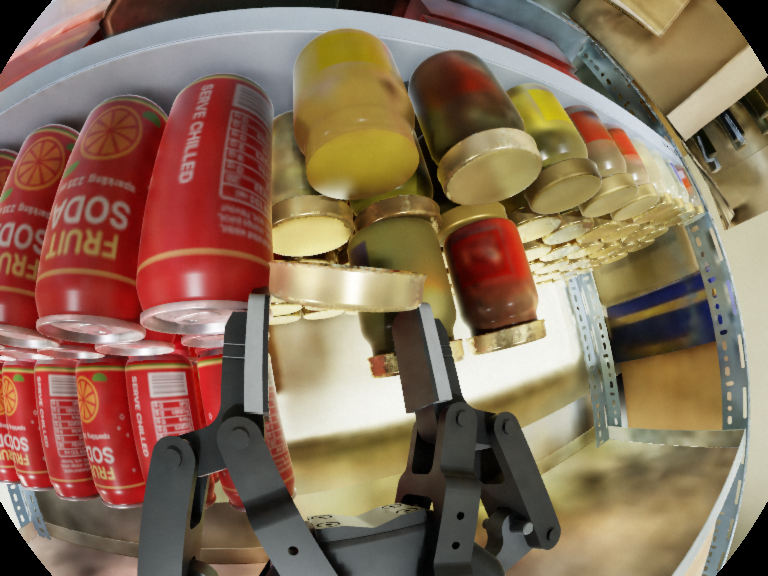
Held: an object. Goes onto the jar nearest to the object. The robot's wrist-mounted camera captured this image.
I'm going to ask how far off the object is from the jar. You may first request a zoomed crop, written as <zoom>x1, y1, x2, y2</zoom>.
<zoom>200, 100, 480, 380</zoom>
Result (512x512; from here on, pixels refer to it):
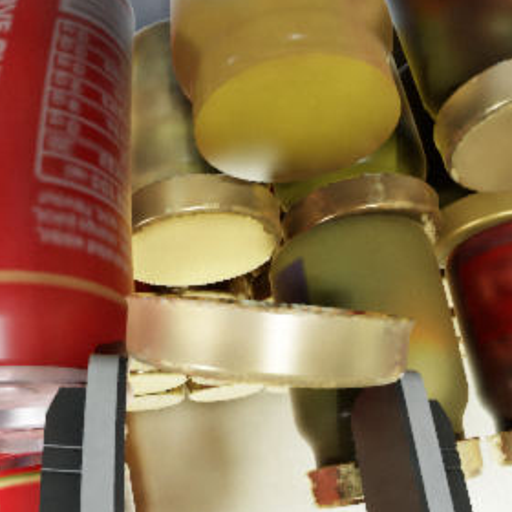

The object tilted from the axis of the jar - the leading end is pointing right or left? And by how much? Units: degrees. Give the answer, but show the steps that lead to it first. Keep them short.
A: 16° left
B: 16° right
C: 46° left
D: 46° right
Leading end at (270,304)
10 mm back along its center line: (265,360)
If it were straight, that would be at (279,358)
The difference has a component of 15.2 px left
At about 5.68 px/mm, that's 15.2 / 5.68 = 2.7 mm
Its back end leans asin(2.7 / 10) = 16° that way, so its leading end points right
So: B

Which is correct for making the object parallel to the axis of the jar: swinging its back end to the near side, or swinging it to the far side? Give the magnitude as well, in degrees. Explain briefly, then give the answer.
If it were straight, the object would be seen about 71° from end-on
It's seen about 91° from end-on
Its back end leans 91 - 71 = 20° to the far side, so its leading end points to the near side
So: 20° to the near side

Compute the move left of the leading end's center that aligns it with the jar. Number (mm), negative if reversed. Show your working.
Leading end at (270,304), jar at (299,127)
Gap along the axis ≈ 37.8 mm
Pushed straight on, it lands at (245,133)
Its miss has a component of 54.6 px left
Scale that way ≈ 4.88 px/mm
Offset = 54.6 / 4.88 = 11.2 mm
So: -11.2

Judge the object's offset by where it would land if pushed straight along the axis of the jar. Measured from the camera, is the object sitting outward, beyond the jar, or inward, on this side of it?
Inward

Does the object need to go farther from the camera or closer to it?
Farther from the camera, by 1.2 mm.

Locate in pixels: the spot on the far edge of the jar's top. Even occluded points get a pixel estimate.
(304,180)

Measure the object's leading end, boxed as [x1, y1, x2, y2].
[125, 292, 415, 318]

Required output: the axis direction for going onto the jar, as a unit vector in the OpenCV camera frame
[-0.19, -0.95, 0.24]
